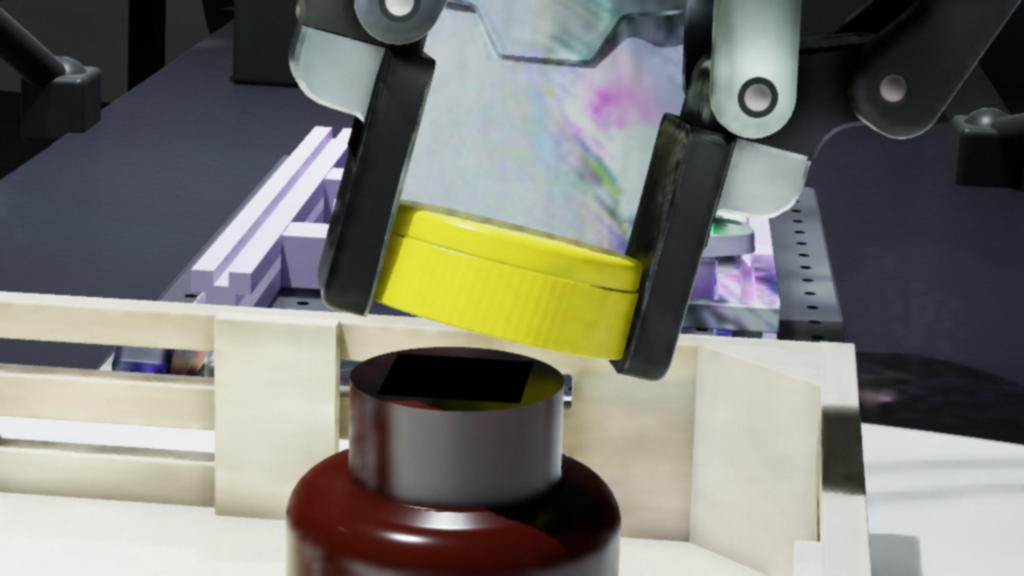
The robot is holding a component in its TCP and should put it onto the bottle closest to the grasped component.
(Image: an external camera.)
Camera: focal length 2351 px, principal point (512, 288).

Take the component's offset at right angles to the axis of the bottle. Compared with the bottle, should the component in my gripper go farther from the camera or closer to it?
It should go farther from the camera.
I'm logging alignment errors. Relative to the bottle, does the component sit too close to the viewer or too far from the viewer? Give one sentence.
It sits too close to the viewer.
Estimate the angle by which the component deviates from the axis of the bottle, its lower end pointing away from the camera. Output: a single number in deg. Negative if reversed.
-11
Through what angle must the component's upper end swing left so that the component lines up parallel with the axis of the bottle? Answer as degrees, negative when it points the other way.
13
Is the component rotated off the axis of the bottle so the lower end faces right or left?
Left
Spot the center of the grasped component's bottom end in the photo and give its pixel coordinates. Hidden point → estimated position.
(491, 324)
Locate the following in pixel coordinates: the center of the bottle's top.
(457, 377)
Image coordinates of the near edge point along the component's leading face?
(498, 339)
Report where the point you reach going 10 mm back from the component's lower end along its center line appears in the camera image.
(508, 259)
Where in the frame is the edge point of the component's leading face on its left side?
(360, 291)
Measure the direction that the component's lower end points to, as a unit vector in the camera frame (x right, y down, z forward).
[-0.25, 0.97, 0.07]
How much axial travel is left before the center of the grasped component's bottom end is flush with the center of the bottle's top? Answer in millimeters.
9 mm
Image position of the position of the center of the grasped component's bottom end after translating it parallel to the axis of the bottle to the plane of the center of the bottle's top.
(490, 382)
